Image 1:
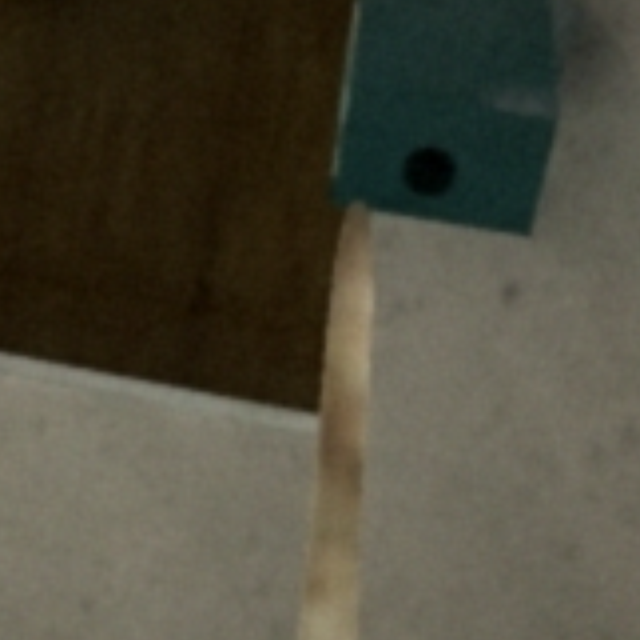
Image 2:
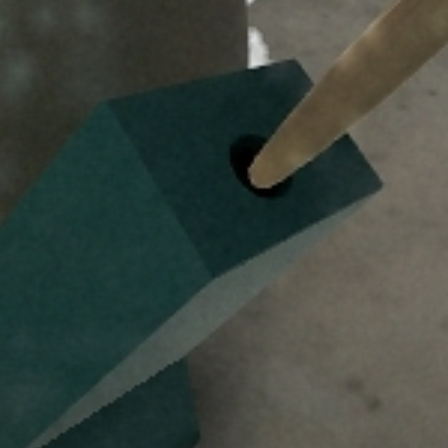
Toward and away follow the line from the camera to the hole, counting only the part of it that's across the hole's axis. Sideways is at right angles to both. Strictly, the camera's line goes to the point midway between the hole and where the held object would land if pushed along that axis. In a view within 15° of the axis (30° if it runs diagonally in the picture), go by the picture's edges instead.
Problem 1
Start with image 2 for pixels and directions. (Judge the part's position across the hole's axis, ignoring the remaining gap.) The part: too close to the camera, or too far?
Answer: Too close

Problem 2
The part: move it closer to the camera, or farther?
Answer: Farther

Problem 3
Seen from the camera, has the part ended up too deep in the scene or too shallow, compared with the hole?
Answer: Too shallow

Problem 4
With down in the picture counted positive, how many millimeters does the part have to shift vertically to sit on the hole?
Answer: -0.7 mm

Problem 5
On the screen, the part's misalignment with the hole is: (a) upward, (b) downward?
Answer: (b) downward
